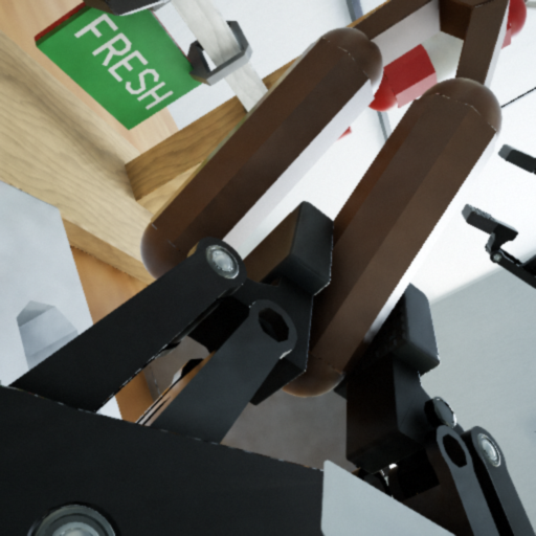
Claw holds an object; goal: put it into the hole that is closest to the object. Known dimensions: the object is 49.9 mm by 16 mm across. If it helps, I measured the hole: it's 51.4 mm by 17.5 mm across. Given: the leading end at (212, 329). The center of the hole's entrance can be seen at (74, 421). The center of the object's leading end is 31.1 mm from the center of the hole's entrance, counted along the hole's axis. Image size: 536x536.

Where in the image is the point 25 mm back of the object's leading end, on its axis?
(293, 225)
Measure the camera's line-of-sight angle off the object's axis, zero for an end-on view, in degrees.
84°
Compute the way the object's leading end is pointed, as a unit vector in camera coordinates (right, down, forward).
[-0.62, 0.79, -0.04]
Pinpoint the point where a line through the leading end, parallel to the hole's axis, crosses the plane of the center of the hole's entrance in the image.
(81, 398)
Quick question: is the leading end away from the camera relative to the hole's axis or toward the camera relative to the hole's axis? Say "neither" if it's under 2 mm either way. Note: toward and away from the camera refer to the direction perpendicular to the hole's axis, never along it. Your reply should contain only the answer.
away
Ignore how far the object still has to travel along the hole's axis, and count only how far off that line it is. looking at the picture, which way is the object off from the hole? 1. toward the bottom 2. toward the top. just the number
2
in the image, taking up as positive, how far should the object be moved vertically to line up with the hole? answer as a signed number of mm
-3.3 mm
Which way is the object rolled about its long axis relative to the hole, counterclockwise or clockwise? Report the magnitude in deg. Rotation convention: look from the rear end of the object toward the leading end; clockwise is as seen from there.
clockwise, 3°
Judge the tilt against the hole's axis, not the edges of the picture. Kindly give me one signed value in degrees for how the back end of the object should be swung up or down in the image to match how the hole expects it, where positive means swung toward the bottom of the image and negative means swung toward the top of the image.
+24°
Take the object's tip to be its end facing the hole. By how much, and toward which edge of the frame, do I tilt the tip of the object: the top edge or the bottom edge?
24° toward the top edge
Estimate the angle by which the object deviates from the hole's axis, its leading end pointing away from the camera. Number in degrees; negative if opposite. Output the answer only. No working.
-12
